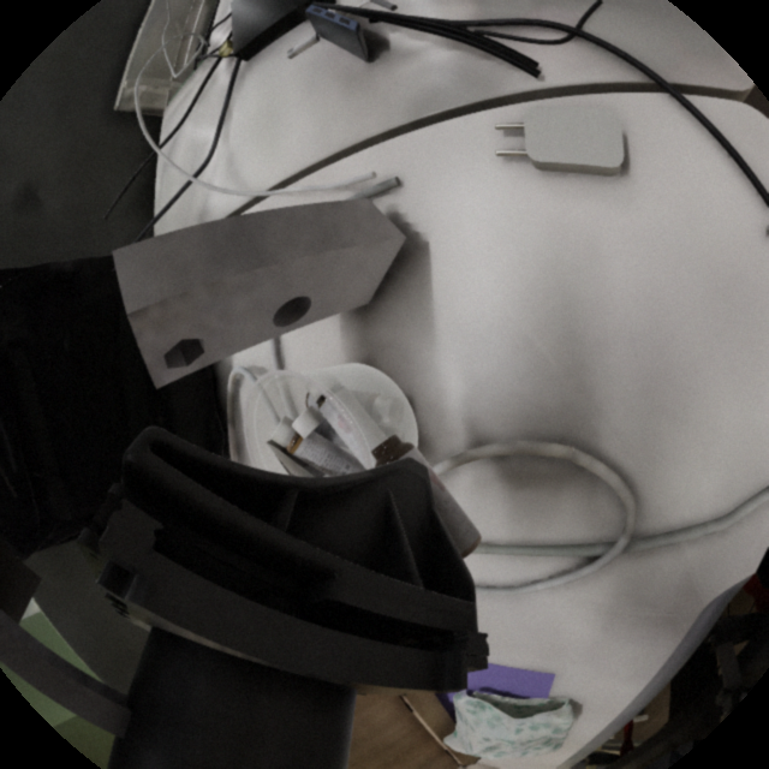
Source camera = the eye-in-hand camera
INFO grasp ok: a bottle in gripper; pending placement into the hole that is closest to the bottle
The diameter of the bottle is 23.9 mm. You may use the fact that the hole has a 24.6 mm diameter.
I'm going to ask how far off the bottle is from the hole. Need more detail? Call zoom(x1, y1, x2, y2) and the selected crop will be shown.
zoom(180, 260, 520, 600)
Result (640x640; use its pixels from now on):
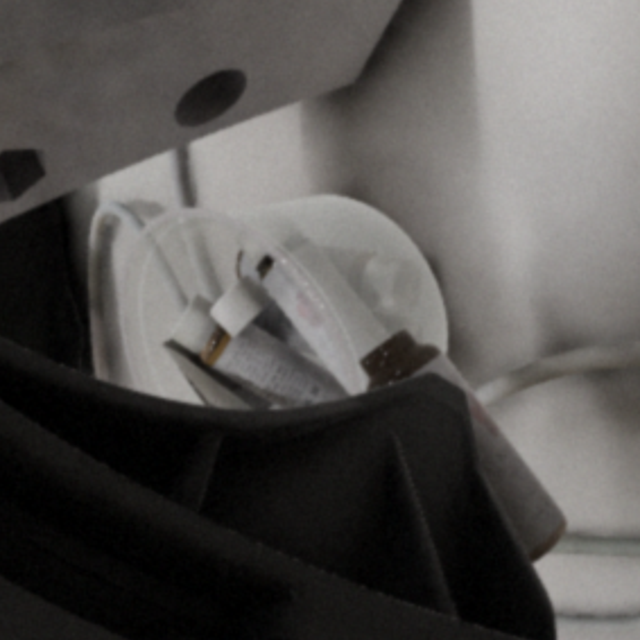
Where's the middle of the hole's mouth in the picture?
(211, 98)
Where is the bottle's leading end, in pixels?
(382, 345)
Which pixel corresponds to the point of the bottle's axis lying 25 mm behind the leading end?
(437, 420)
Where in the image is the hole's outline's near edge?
(199, 81)
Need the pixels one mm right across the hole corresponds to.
3.4
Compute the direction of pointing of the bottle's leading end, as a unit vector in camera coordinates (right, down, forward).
[-0.59, -0.79, 0.20]
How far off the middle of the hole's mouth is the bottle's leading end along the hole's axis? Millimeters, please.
87.2 mm
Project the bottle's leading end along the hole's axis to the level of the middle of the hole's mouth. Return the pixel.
(213, 102)
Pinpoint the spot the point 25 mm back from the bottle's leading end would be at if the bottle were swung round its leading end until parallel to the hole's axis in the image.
(437, 420)
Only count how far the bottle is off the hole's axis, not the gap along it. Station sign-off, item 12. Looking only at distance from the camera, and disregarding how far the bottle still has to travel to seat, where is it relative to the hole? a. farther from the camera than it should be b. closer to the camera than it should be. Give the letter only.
a
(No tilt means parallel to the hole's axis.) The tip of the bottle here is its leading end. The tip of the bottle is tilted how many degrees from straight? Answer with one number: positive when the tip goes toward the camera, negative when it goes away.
-2°
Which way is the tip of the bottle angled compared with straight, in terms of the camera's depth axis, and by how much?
Away from the camera, 2°
